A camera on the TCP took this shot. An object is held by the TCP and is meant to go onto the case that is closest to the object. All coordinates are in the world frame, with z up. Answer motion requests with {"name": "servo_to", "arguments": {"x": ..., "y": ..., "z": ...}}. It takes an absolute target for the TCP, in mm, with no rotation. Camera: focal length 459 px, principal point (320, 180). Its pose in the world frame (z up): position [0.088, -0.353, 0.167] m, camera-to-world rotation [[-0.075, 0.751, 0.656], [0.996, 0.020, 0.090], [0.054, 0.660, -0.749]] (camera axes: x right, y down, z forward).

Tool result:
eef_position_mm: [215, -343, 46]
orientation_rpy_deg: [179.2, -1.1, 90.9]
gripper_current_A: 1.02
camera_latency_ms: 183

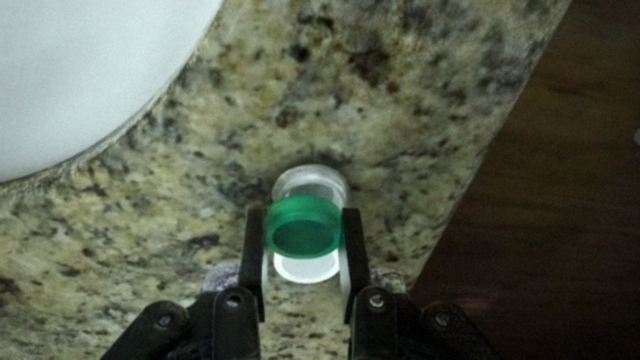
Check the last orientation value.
[179.2, -1.1, 90.9]
